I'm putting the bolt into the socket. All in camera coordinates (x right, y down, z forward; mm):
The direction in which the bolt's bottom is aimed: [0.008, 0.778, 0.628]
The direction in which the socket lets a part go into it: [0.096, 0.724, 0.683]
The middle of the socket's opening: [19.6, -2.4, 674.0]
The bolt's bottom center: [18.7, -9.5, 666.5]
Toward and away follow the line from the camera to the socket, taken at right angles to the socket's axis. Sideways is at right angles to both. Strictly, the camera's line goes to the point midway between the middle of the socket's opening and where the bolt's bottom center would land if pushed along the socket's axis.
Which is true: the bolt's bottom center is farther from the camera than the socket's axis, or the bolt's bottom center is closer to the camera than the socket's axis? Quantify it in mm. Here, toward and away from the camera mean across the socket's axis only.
closer, 0.7 mm
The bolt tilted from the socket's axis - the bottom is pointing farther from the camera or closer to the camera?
closer
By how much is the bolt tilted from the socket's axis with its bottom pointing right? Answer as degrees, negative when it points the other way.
-5
